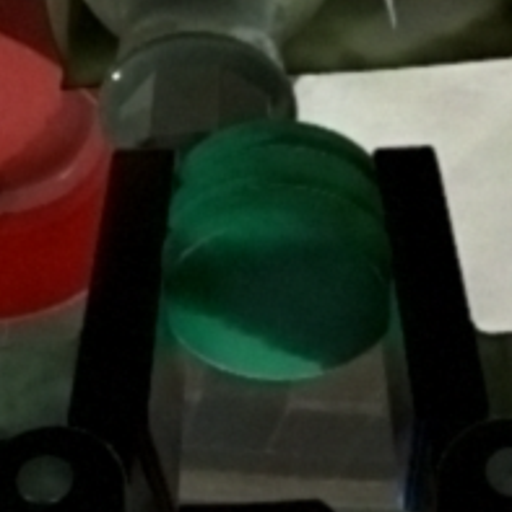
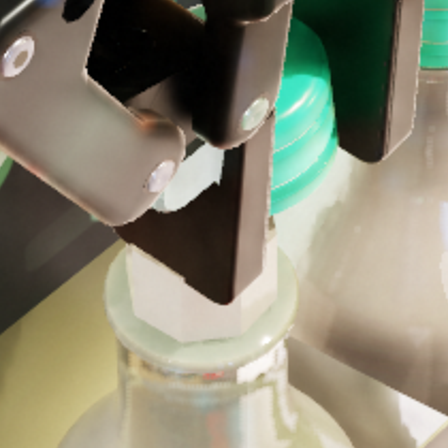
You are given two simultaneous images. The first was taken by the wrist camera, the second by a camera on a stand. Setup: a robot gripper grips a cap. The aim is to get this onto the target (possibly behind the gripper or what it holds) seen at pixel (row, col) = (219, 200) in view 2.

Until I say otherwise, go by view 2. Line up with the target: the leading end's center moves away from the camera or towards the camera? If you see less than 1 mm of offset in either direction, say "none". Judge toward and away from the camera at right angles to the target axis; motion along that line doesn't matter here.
Towards
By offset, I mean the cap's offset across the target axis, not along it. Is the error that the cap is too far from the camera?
Yes
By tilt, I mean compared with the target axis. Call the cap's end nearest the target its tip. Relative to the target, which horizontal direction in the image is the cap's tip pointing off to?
Right
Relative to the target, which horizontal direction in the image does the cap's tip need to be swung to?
Left
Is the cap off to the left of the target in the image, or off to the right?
It's off to the right.
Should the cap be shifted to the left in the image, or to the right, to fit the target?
It should be shifted to the left.
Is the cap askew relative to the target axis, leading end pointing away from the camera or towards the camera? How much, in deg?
0°
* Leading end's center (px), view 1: [279, 207]
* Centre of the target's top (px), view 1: [196, 194]
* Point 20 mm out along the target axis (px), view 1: [195, 321]
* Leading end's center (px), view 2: [241, 150]
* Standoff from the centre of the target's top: 4 mm
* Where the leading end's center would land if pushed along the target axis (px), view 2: [241, 172]
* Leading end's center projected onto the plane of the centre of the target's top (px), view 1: [277, 181]
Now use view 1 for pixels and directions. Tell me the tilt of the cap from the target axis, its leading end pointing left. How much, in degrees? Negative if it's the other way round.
-4
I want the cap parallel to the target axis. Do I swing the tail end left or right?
Right
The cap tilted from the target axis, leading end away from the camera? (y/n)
Yes
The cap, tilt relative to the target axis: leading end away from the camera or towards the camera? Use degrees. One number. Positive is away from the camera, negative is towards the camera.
4
